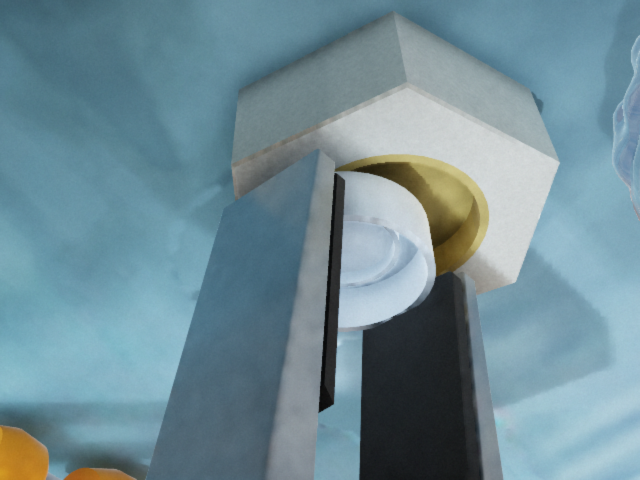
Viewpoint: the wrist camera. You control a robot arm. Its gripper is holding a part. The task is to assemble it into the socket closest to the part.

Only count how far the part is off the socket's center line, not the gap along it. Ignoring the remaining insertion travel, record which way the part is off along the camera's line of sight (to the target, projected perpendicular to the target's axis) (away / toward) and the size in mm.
Toward, 1.7 mm
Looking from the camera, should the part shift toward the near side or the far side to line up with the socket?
Far side
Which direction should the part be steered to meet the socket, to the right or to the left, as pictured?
It should be steered to the right.
